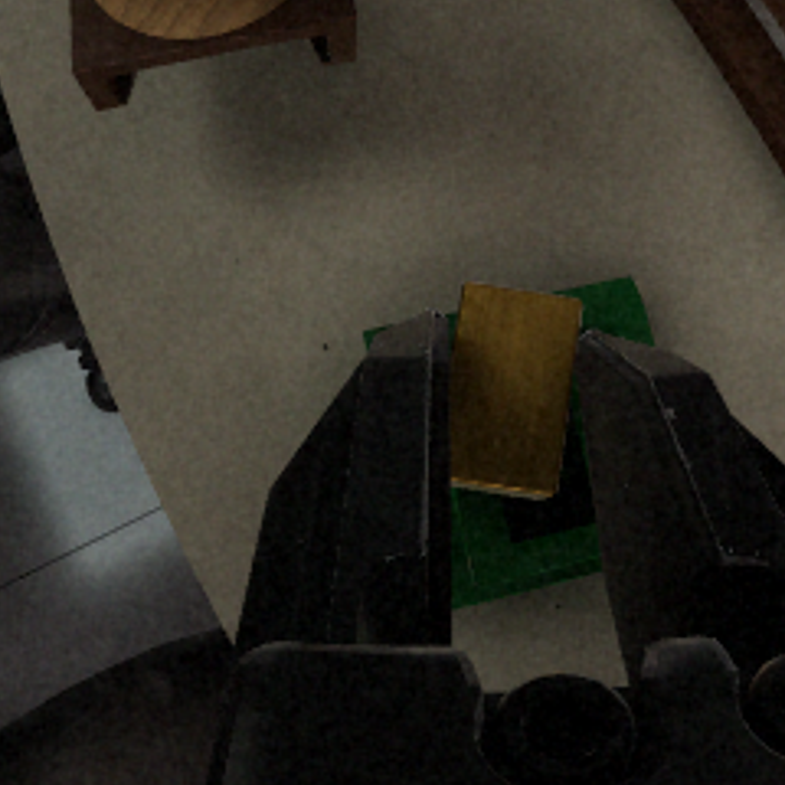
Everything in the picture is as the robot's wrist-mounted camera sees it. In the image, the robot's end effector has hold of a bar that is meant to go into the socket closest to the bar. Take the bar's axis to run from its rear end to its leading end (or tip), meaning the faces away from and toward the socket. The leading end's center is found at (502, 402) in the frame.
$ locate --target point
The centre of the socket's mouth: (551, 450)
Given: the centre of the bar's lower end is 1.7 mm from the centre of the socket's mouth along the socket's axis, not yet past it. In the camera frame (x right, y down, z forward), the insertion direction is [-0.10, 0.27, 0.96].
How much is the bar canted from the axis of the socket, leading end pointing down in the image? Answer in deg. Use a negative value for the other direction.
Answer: +3
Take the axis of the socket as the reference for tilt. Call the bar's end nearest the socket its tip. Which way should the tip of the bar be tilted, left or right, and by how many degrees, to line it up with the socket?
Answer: Left, 5 degrees
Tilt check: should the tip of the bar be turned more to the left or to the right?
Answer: left
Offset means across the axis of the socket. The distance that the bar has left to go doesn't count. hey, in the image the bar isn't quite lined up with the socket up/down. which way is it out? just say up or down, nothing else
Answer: up
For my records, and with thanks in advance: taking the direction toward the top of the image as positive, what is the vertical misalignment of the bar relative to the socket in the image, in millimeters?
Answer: +7 mm
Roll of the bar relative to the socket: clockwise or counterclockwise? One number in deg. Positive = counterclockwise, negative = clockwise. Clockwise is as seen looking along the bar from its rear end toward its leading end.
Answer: -22
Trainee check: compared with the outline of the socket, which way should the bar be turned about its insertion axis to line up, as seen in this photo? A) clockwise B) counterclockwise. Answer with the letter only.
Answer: B
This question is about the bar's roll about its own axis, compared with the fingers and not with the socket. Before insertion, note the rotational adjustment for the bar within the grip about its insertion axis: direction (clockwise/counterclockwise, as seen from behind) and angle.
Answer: Counterclockwise, 9°
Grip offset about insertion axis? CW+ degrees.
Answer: +9°
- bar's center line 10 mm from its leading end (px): (507, 391)
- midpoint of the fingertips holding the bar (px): (506, 352)
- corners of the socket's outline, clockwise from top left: (470, 370), (585, 345), (629, 526), (513, 557)
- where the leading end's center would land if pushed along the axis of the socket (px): (500, 403)
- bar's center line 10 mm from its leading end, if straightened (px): (514, 394)
